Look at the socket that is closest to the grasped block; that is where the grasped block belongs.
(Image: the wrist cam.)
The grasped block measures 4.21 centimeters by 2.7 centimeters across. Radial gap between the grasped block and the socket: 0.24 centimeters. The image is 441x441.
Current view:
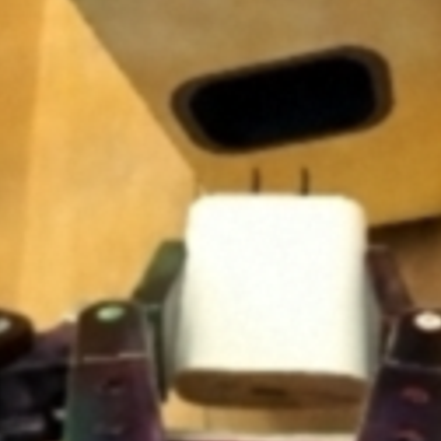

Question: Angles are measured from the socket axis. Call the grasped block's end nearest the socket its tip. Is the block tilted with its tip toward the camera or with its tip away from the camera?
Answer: It's tilted 6.1° with its tip away from the camera.

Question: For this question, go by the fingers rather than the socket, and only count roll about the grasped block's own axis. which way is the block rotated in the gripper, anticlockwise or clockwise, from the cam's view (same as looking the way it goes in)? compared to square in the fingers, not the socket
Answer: anticlockwise

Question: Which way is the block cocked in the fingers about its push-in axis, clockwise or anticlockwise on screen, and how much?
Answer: anticlockwise, 3.2°

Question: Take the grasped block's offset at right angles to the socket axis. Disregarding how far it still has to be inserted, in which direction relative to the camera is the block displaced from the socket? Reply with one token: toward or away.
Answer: away

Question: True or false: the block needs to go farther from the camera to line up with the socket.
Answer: False

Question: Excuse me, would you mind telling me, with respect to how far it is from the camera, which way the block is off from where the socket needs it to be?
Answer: Too far from the camera

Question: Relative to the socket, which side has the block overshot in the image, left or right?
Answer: Left

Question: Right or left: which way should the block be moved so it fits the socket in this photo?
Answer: right

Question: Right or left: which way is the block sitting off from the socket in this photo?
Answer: left

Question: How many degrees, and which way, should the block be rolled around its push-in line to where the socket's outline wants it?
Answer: 10.1° counterclockwise.

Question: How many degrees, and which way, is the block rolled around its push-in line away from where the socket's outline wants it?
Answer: 10.1° clockwise.

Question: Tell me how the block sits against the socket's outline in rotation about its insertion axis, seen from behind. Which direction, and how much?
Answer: Clockwise, 10.1 degrees

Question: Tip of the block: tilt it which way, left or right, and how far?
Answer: 6.5° to the left
